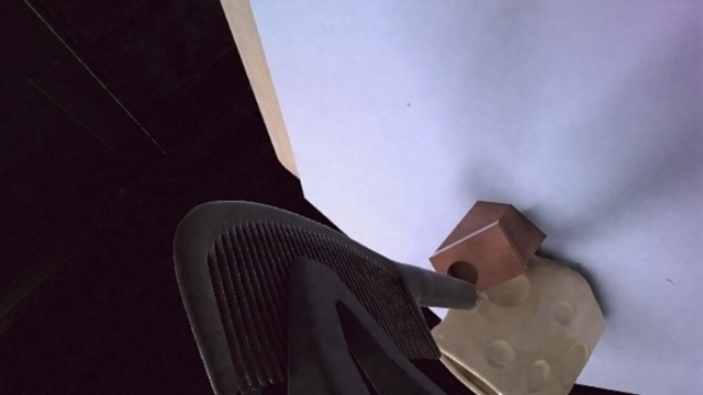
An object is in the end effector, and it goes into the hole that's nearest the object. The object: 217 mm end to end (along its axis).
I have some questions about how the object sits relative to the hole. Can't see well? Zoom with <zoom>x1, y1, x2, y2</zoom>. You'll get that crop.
<zoom>400, 230, 530, 360</zoom>
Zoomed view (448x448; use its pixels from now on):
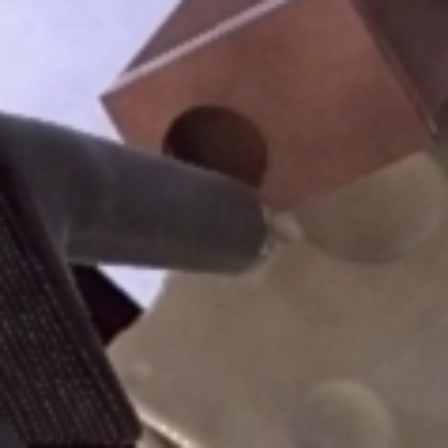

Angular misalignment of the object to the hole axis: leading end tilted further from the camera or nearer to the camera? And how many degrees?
12.3° further

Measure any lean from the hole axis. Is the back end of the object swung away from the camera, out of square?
No
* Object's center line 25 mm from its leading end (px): [187, 220]
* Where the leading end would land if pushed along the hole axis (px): [235, 209]

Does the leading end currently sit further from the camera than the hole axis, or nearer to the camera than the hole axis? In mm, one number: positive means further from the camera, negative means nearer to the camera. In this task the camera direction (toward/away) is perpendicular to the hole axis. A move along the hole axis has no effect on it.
8.7
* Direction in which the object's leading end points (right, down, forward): [0.55, 0.26, 0.79]

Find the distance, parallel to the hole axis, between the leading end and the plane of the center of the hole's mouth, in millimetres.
Hard to tell when looking along the axis: roughly 3 to 32 mm. A side view would help.

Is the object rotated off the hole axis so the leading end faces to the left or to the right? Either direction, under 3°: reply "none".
Right

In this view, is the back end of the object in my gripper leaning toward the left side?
Yes
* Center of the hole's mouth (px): [214, 155]
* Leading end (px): [230, 227]
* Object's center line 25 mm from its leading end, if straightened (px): [217, 266]

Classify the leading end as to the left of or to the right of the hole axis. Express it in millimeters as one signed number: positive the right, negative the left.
7.5

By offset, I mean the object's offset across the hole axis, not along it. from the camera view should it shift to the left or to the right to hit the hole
to the left
